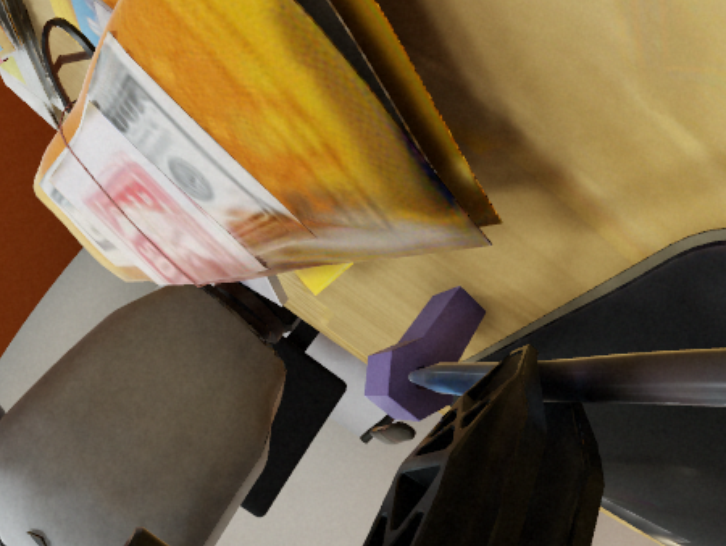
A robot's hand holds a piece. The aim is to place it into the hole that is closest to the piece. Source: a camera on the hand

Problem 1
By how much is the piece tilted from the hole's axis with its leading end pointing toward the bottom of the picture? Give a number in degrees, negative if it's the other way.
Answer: -3

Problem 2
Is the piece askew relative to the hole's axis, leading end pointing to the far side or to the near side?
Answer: far side

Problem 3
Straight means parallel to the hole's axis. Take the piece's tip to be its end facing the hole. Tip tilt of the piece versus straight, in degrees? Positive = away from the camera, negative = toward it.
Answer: +2°

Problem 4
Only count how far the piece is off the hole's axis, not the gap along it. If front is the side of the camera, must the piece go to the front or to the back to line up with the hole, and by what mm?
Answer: To the back, 4.9 mm.

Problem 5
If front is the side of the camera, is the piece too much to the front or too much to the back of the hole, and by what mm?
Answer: Too much to the front, 4.9 mm.
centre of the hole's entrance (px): (423, 378)
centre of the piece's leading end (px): (413, 376)
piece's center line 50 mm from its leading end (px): (493, 378)
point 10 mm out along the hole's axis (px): (436, 377)
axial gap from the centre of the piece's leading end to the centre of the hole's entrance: 1.6 mm
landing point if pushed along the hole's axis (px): (411, 377)
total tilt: 3°
